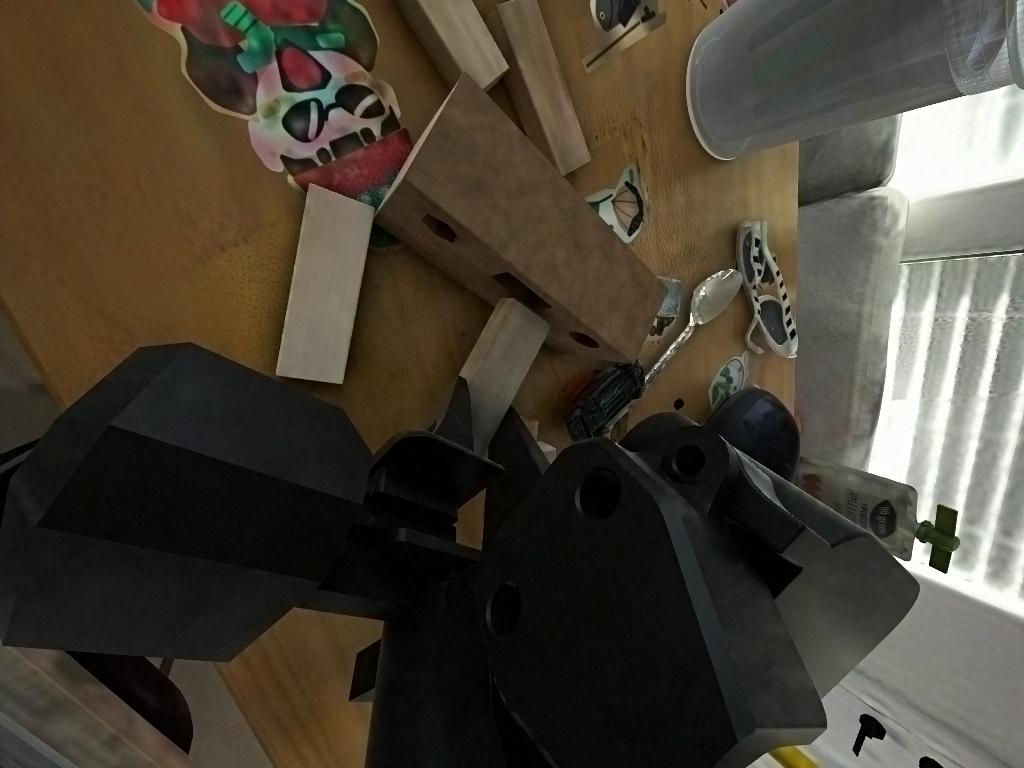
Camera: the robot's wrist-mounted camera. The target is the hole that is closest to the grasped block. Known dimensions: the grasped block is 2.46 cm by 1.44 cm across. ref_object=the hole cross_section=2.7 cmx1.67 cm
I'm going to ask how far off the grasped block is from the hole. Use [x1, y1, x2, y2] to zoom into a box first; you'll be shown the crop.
[410, 220, 660, 470]
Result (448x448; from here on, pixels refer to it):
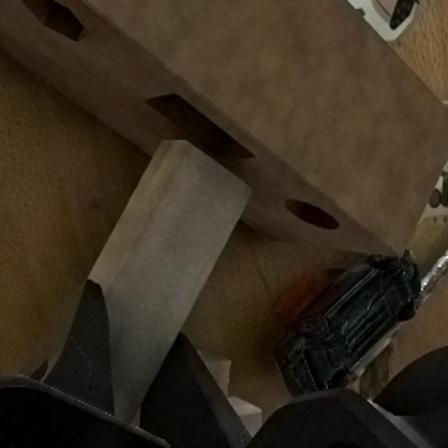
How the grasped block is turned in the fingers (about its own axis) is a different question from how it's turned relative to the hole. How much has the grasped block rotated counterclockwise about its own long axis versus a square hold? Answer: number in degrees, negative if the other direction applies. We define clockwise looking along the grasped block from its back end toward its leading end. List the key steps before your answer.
Across its leading end, its midline runs from (172, 139) to (241, 188)
Square in the fingers, that would run from (172, 139) to (241, 188)
So it's rolled about 0°
Final answer: 0
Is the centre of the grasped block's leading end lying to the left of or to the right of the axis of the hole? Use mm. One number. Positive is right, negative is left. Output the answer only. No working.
5.9
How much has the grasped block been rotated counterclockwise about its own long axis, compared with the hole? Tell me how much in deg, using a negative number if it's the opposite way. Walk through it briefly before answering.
Across its leading end, its midline runs from (172, 139) to (241, 188)
Matched to the hole, that would run from (173, 139) to (240, 188)
So it's rolled about 1° counterclockwise
Final answer: 1
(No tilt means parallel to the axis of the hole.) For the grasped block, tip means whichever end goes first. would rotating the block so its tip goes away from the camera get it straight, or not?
yes
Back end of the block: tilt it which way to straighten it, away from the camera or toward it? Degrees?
Toward the camera, 3°
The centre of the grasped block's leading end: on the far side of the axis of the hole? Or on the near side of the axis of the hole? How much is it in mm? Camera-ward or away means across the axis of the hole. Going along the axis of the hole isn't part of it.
far side, 12.7 mm
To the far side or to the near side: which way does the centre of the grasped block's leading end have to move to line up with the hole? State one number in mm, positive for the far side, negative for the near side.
-12.7
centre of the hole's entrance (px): (200, 129)
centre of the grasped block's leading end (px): (208, 164)
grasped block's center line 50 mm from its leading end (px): (118, 332)
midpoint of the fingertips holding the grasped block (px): (119, 317)
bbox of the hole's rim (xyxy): [142, 92, 258, 159]
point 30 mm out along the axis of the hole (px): (144, 236)
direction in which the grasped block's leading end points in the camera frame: [0.47, -0.88, 0.05]
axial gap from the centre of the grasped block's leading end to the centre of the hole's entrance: 3.1 mm
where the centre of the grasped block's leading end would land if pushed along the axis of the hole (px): (213, 154)
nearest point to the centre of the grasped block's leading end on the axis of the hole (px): (194, 140)
